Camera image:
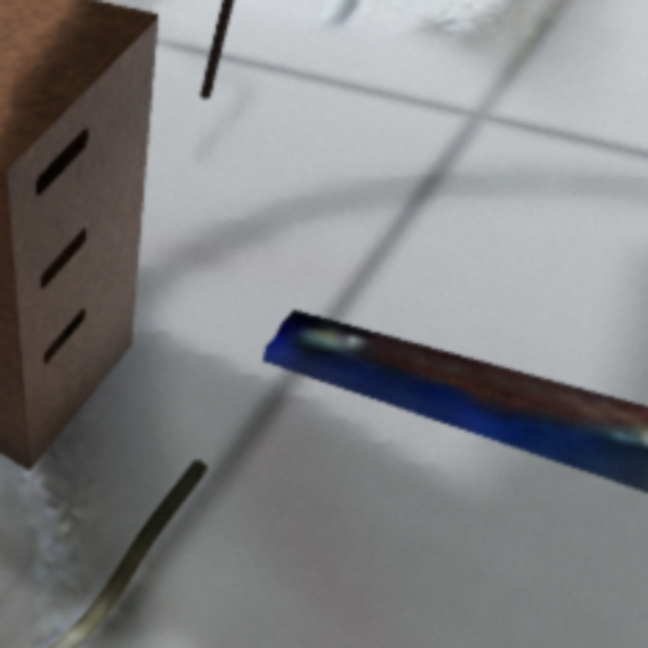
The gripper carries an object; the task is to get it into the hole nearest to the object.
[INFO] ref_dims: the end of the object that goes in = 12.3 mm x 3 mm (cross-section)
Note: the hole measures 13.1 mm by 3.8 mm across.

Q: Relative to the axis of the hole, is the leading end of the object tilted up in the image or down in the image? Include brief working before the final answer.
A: Leading end at [276, 334]
30 mm back along its center line: [554, 419]
If it were straight, that would be at [540, 445]
The difference has a component of 29.2 px up in the image
At about 8.88 px/mm, that's 29.2 / 8.88 = 3.3 mm
Its back end leans asin(3.3 / 30) = 6° that way, so its leading end points down in the image
Answer: down
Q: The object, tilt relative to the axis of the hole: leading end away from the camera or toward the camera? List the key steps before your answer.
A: If it were straight, the object would be seen about 81° from end-on
It's seen about 74° from end-on
Its back end leans 81 - 74 = 7° toward the camera, so its leading end points away from the camera
Answer: away
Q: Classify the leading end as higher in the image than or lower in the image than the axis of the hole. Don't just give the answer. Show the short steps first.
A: Leading end at [276, 334], hole at [63, 258]
Gap along the axis ≈ 32.1 mm
Pushed straight in, it lands at [71, 248]
Its miss has a component of 12.5 px up in the image
Scale that way ≈ 6.26 px/mm
Offset = 12.5 / 6.26 = 2.0 mm
Answer: higher
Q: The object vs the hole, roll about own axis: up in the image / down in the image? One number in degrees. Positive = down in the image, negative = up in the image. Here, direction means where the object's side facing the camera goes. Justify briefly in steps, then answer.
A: Across its leading end, its midline runs from [275, 343] to [277, 325]
Matched to the hole, that would run from [276, 341] to [276, 327]
So it's rolled about 15° up in the image
Answer: -15
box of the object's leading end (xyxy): [257, 310, 294, 359]
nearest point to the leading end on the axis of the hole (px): [268, 346]
